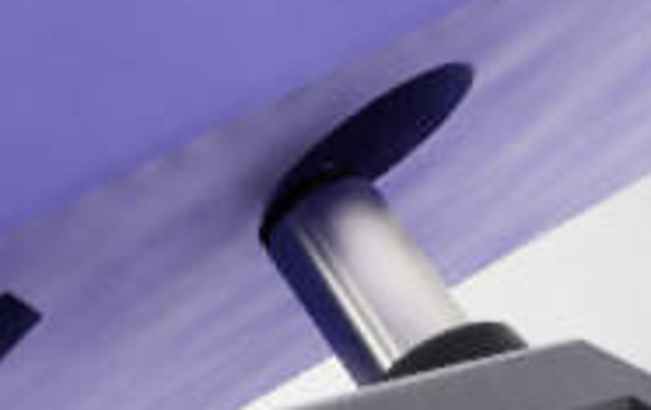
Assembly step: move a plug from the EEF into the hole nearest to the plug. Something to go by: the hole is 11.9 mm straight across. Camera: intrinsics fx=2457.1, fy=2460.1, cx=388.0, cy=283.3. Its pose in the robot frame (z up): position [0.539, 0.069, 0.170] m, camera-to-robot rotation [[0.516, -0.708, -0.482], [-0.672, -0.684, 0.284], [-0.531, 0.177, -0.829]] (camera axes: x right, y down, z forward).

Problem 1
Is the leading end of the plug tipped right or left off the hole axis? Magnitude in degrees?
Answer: 1.3° right

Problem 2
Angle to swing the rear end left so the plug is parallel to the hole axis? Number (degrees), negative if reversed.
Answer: -1.3

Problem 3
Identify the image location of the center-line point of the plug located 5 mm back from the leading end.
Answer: (368, 288)

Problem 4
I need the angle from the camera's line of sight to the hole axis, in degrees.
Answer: 75.4

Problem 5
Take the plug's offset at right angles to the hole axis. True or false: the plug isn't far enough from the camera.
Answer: True

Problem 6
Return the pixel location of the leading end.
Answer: (308, 201)

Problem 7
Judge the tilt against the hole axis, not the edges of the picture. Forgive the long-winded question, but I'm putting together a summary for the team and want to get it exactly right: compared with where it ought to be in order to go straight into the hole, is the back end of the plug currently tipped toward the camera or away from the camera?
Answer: Toward

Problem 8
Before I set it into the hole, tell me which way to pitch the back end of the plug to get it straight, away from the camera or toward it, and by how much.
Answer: Away from the camera by 12.9°

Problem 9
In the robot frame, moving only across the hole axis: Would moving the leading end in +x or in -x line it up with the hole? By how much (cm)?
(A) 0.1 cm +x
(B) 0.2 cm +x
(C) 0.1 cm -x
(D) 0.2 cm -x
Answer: A

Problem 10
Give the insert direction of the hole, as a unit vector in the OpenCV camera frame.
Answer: [-0.58, -0.79, 0.20]

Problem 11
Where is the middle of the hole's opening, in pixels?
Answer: (368, 146)

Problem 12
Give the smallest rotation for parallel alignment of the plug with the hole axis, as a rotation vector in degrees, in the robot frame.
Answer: [12, -2, -6]

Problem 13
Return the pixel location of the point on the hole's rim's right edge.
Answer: (474, 67)

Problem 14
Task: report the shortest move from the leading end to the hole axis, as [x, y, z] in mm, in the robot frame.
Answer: [0.7, -0.1, -5.7]

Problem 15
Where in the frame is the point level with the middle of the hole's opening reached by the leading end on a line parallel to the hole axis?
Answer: (288, 173)

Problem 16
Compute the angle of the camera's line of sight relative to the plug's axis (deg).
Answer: 62.7

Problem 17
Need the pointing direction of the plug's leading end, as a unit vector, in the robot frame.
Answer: [0.06, 0.98, -0.20]

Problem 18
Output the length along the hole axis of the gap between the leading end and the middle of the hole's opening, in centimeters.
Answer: 0.2
